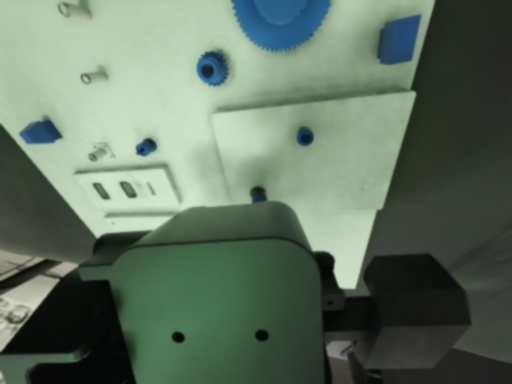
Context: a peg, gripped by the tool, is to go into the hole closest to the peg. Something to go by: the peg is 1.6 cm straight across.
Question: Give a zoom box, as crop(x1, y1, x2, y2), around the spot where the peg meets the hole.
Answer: crop(220, 140, 320, 240)
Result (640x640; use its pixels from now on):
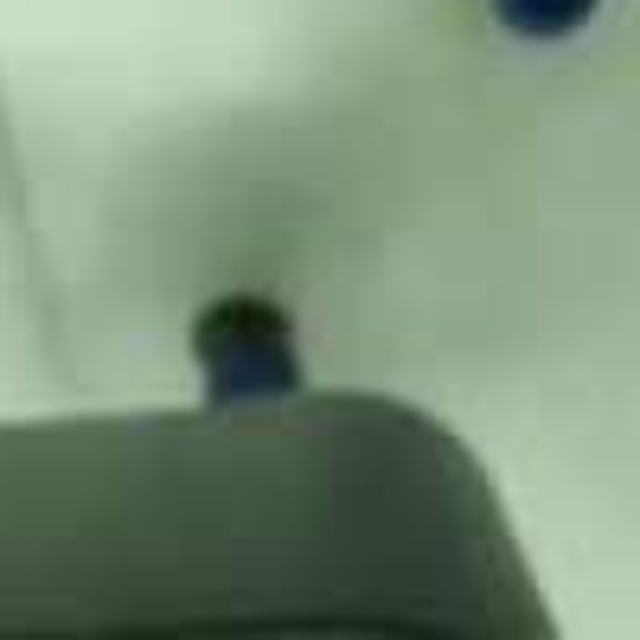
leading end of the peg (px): (253, 376)
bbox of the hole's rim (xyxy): [191, 297, 299, 385]
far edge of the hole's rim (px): (237, 385)
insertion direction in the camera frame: [0.12, -0.57, 0.81]
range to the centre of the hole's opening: 20.0 cm
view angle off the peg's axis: 42°
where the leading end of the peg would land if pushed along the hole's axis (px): (255, 364)
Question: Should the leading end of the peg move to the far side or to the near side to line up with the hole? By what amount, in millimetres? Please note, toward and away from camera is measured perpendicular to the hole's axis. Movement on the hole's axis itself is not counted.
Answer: 4 mm to the near side
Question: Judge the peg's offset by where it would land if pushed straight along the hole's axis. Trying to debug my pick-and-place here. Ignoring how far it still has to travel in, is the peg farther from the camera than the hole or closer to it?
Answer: Farther
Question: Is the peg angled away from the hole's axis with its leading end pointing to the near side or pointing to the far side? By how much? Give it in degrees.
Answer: 4° to the near side
